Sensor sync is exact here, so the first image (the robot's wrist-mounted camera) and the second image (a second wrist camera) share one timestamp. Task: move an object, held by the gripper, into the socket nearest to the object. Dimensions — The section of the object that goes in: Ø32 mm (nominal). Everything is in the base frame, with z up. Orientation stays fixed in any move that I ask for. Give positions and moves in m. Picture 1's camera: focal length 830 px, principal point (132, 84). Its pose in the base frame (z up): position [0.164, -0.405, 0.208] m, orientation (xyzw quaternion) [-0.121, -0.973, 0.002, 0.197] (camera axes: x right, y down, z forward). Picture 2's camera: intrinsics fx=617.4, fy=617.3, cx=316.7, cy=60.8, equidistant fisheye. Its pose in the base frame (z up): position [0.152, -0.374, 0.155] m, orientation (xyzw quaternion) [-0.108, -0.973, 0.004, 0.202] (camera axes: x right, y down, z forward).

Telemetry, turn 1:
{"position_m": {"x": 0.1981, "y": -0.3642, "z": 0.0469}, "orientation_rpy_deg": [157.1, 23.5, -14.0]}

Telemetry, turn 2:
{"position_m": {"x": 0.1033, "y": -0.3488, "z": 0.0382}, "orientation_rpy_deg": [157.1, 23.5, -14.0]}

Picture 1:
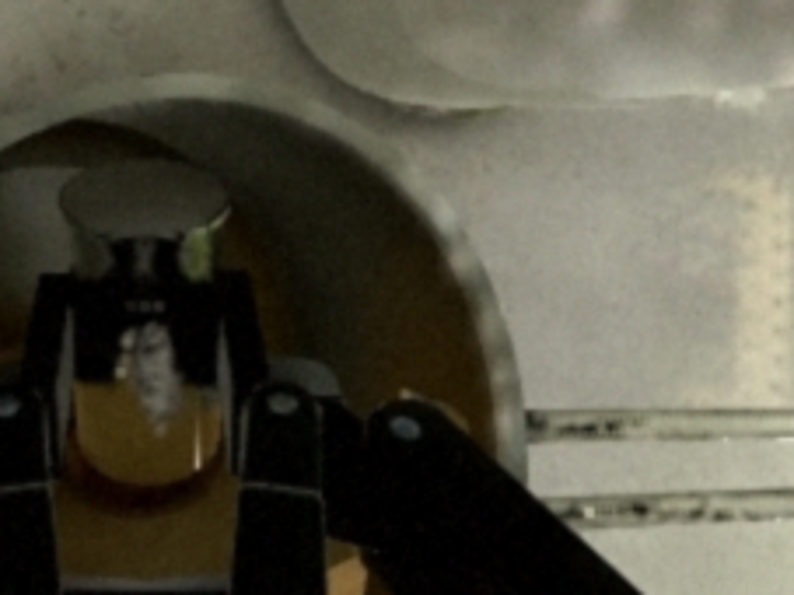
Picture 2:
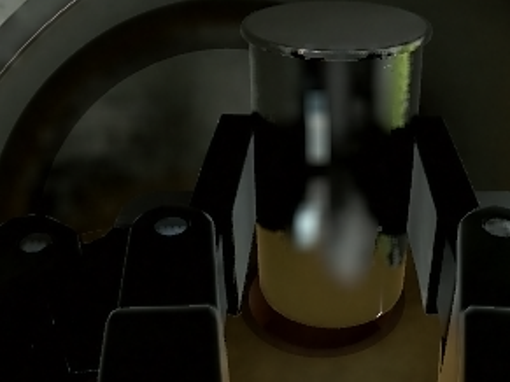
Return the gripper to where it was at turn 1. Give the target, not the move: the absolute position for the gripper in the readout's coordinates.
{"x": 0.1981, "y": -0.3642, "z": 0.0469}
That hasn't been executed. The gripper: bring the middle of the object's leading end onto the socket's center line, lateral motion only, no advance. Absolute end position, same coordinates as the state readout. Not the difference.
{"x": 0.1054, "y": -0.3491, "z": 0.0377}
